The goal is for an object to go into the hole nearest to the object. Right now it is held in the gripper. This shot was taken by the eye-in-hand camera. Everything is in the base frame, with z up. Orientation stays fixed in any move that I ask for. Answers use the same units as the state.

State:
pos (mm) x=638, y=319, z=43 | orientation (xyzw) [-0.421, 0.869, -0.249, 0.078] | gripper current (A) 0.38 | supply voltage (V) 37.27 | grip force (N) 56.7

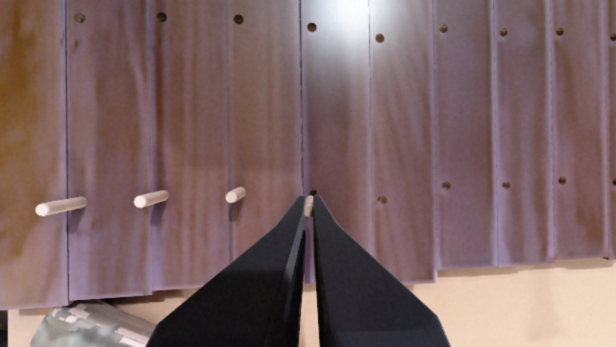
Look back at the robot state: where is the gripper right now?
x=638, y=319, z=43
